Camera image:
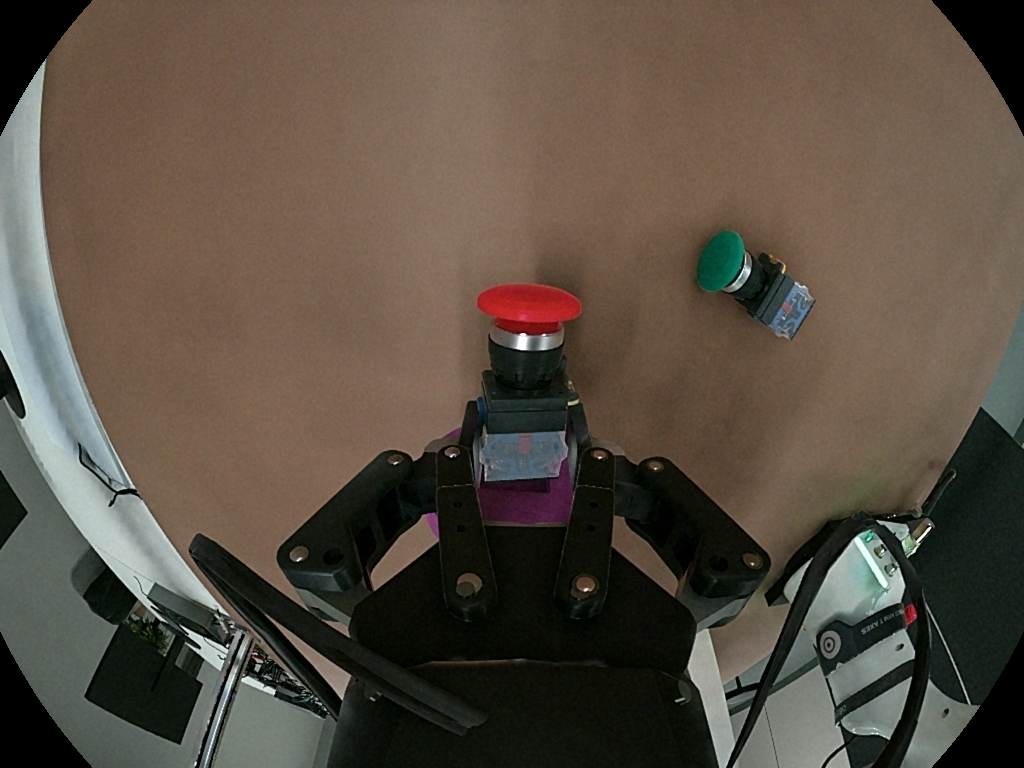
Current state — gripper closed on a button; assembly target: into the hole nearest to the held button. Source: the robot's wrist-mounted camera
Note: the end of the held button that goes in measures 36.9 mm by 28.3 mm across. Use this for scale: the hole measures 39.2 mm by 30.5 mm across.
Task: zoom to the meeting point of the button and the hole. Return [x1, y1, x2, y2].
[270, 200, 750, 680]
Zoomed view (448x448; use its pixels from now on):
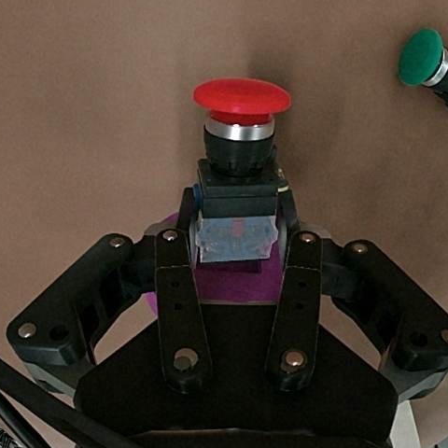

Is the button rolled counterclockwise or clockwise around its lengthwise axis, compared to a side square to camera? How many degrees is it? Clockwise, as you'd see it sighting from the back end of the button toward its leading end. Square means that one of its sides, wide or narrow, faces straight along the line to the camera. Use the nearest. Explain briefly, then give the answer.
Across its leading end, its midline runs from [197, 247] to [261, 244]
Square to the camera, that would run from [197, 243] to [262, 248]
So it's rolled about 13° counterclockwise
Answer: 13° counterclockwise

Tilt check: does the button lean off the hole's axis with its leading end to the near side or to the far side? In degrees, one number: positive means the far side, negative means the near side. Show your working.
If it were straight, the button would be seen about 48° from end-on
It's seen about 52° from end-on
Its back end leans 52 - 48 = 4° to the far side, so its leading end points to the near side
Answer: -4

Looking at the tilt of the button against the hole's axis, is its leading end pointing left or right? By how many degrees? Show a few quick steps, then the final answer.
Leading end at [229, 246]
50 mm back along its center line: [237, 152]
If it were straight, that would be at [238, 156]
The difference has a component of 0.9 px left
At about 2.38 px/mm, that's 0.9 / 2.38 = 0.4 mm
Its back end leans asin(0.4 / 50) = 0° that way
Answer: 0°

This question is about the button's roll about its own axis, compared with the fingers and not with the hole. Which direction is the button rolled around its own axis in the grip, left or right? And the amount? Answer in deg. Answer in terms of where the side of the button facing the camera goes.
11° right

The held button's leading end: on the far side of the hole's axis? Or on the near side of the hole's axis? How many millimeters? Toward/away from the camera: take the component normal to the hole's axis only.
26.5 mm to the near side

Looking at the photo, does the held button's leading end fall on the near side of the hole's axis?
Yes

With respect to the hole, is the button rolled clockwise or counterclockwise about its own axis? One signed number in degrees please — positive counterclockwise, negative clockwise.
11

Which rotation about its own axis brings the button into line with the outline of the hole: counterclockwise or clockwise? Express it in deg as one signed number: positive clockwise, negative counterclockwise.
11

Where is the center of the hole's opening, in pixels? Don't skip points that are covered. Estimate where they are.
[228, 253]

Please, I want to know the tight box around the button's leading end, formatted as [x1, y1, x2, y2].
[194, 228, 268, 266]

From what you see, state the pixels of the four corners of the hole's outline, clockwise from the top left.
[198, 234], [260, 238], [261, 273], [193, 269]

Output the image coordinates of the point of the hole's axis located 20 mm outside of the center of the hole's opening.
[230, 227]

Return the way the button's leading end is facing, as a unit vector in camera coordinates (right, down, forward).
[-0.06, 0.89, 0.44]

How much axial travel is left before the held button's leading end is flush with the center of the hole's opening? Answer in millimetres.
30.0 mm

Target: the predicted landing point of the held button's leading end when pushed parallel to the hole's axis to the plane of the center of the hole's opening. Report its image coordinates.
[226, 286]

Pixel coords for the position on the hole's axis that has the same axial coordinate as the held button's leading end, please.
[232, 213]
